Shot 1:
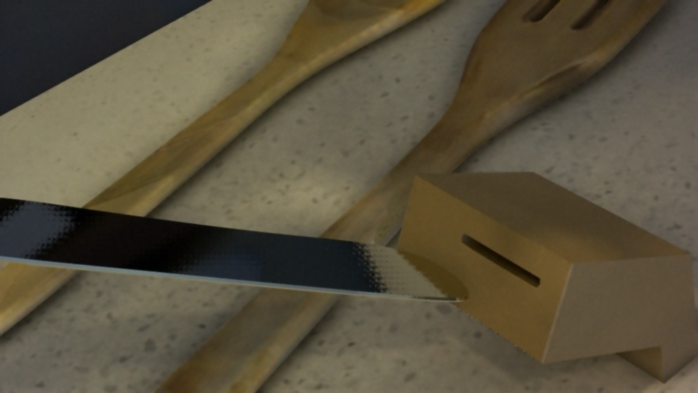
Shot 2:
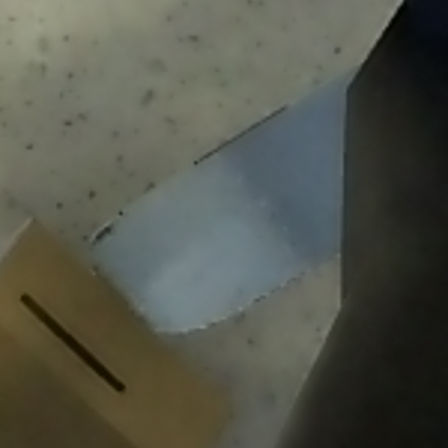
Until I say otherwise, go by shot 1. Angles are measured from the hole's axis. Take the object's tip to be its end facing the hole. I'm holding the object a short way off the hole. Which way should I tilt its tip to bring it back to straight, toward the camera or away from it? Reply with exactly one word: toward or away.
toward

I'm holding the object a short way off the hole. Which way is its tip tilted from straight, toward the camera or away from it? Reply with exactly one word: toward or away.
away

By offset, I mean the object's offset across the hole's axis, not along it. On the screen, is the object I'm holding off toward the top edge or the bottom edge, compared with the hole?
bottom

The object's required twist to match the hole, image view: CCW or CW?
CCW

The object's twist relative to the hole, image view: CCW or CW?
CW

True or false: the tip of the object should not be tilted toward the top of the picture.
False

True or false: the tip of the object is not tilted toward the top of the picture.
True
